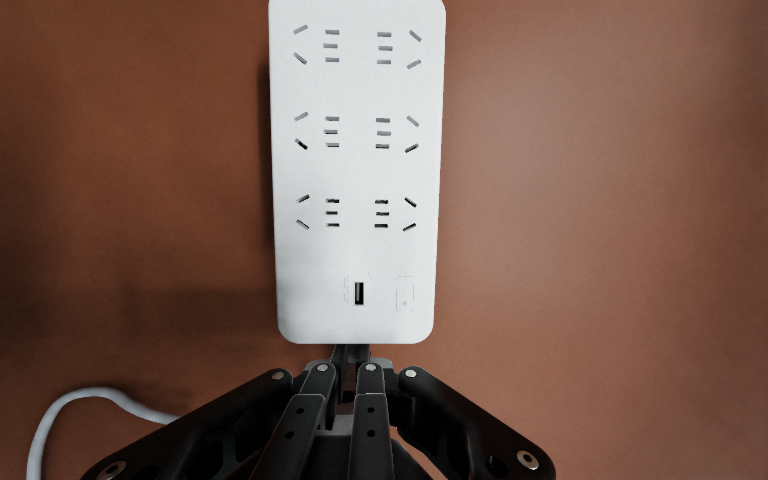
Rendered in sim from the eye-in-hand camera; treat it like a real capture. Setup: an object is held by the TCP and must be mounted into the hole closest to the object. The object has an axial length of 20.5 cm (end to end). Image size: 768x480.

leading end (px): [353, 359]
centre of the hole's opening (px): [345, 396]
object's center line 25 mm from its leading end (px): [354, 321]
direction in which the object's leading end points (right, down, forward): [-0.02, 0.99, 0.11]
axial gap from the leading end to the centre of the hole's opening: 21.3 mm
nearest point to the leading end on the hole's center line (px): [346, 364]
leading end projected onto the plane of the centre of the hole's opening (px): [353, 390]
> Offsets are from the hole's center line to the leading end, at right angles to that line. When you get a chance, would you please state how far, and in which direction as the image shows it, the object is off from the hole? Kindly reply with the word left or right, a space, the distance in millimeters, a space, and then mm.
right 4.5 mm
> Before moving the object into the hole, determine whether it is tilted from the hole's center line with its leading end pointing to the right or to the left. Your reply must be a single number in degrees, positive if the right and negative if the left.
1
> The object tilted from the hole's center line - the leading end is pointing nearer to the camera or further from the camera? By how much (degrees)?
further, 1°
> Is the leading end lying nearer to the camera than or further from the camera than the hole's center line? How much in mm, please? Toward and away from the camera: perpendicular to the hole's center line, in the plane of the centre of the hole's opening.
further, 4.5 mm
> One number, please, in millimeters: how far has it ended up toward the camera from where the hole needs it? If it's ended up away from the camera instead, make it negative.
-4.5 mm
